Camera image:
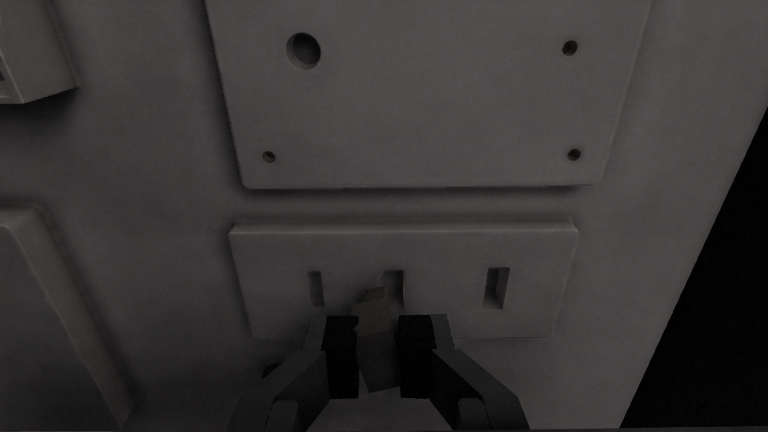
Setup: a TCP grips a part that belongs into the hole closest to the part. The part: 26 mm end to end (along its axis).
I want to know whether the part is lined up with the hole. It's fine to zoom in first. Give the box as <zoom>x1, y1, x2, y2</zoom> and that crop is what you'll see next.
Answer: <zoom>300, 230, 460, 390</zoom>
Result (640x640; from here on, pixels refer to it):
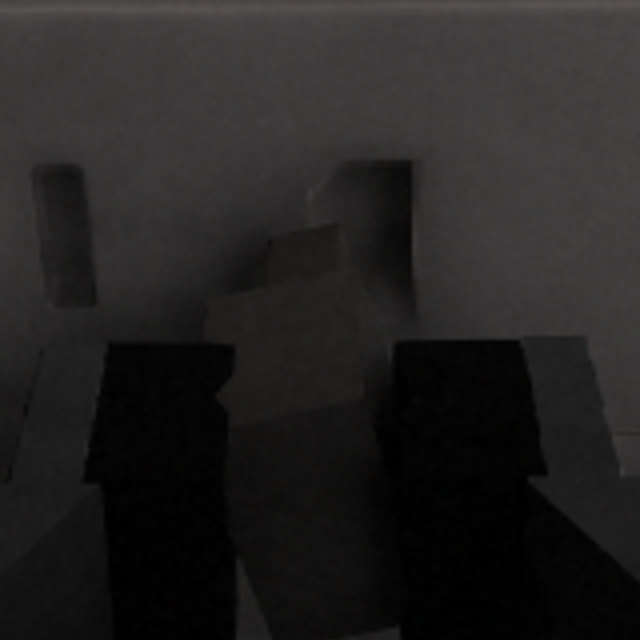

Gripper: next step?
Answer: Tilt the part's rear end 6 degrees away from the camera, pivoting on its leading end. Shift the part 4.0 mm right and 1.5 mm towards the camera. Then guide it straight in.

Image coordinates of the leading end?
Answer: (319, 310)

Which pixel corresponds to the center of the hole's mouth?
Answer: (363, 243)

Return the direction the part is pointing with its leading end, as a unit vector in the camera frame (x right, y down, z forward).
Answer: [-0.01, -0.40, 0.92]

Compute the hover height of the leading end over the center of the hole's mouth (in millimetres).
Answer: 7.1

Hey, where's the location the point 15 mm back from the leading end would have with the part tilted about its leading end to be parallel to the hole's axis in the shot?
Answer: (317, 443)

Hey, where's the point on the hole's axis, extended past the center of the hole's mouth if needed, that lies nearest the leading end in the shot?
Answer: (365, 297)

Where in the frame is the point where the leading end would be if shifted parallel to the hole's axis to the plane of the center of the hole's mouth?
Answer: (319, 256)
